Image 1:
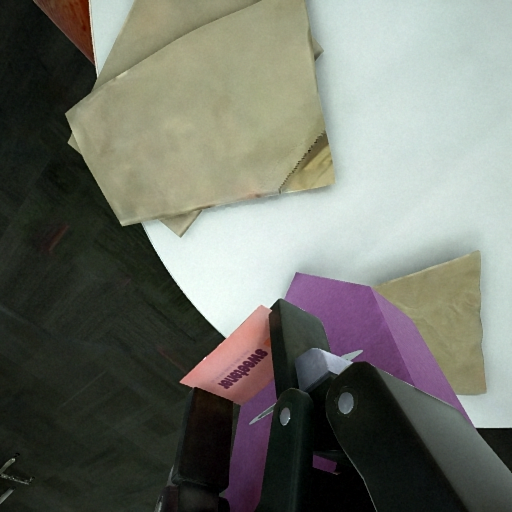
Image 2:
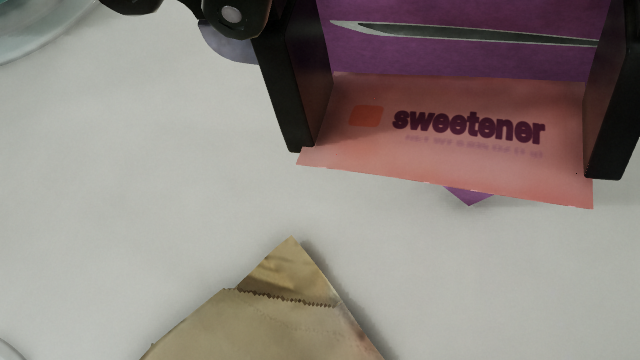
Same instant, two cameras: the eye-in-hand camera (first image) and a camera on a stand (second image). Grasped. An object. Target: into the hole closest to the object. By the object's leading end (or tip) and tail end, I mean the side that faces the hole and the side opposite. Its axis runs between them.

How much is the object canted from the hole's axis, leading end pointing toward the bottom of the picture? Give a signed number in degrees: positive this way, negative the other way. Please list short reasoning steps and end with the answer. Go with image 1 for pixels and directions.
Leading end at (278, 376)
30 mm back along its center line: (222, 351)
If it were straight, that would be at (225, 341)
The difference has a component of 10.0 px toward the bottom of the picture
At about 2.47 px/mm, that's 10.0 / 2.47 = 4.0 mm
Its tail end leans asin(4.0 / 30) = 8° that way, so its leading end points toward the top of the picture
Answer: -8
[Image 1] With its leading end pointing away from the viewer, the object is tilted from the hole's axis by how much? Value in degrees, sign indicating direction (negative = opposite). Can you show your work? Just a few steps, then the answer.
If it were straight, the object would be seen about 62° from end-on
It's seen about 58° from end-on
Its tail end leans 62 - 58 = 4° toward the viewer, so its leading end points away from the viewer
Answer: 4
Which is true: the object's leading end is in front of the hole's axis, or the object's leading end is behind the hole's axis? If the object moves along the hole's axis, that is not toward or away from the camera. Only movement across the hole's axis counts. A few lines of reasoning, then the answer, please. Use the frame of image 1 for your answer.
Image 1: leading end at (278, 376), hole at (297, 392)
Image 2: leading end at (453, 74), hole at (477, 33)
Let g be the gap along the axis, d the offset away from image 1's camera, and s the offset downward in image 1
s ≈ -1.4 mm
In image 1 it looks 10.3 mm out along the axis: 0.85 g + 0.53 d = 10.3
In image 2 it looks -4.3 mm across the axis (right is positive): 0.75 d + 0.67 s = -4.3
Solving: g = 14.9 mm, d = -4.5 mm
Answer: In front
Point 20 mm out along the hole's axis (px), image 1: (265, 370)
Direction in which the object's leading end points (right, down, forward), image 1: [0.82, 0.48, 0.31]
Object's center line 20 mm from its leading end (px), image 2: (443, 137)
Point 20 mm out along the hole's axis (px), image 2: (466, 98)
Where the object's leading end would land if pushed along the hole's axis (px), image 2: (461, 27)
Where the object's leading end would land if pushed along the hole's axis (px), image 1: (303, 392)
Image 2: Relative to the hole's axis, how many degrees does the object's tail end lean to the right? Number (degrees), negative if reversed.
1
